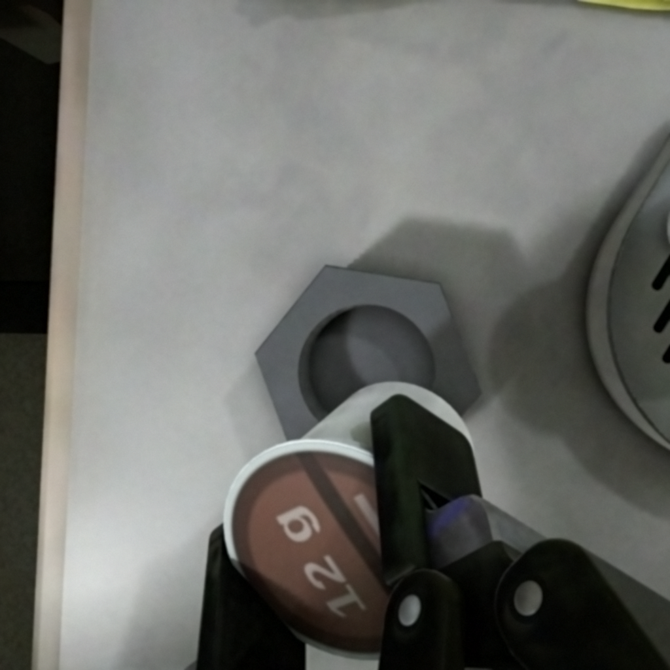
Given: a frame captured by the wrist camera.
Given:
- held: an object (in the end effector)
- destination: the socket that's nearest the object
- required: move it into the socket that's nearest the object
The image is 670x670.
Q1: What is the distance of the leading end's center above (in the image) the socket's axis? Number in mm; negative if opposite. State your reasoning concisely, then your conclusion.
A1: Leading end at (402, 448), socket at (365, 373)
Gap along the axis ≈ 29.3 mm
Pushed straight in, it lands at (406, 430)
Its miss has a component of 56.7 px toward the bottom of the picture
Scale that way ≈ 3.49 px/mm
Offset = 56.7 / 3.49 = 16.2 mm
Answer: -16.2

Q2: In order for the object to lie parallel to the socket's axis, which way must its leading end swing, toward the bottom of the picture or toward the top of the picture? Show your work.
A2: Leading end at (402, 448)
30 mm back along its center line: (361, 512)
If it were straight, that would be at (396, 474)
The difference has a component of 42.2 px toward the bottom of the picture
At about 4.8 px/mm, that's 42.2 / 4.8 = 8.8 mm
Its tail end leans asin(8.8 / 30) = 17° that way, so its leading end points toward the top of the picture
Answer: down

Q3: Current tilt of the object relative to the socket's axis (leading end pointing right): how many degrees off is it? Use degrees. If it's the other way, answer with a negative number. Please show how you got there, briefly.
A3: Leading end at (402, 448)
30 mm back along its center line: (361, 512)
If it were straight, that would be at (396, 474)
The difference has a component of 35.4 px left
At about 4.82 px/mm, that's 35.4 / 4.82 = 7.3 mm
Its tail end leans asin(7.3 / 30) = 14° that way, so its leading end points right
Answer: 14
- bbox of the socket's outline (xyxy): [297, 303, 435, 441]
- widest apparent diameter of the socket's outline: 138 px
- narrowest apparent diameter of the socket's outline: 136 px
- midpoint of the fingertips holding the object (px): (331, 479)
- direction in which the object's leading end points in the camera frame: [0.37, -0.31, 0.88]
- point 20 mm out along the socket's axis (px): (358, 378)
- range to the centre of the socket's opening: 21.0 cm
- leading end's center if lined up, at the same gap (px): (355, 381)
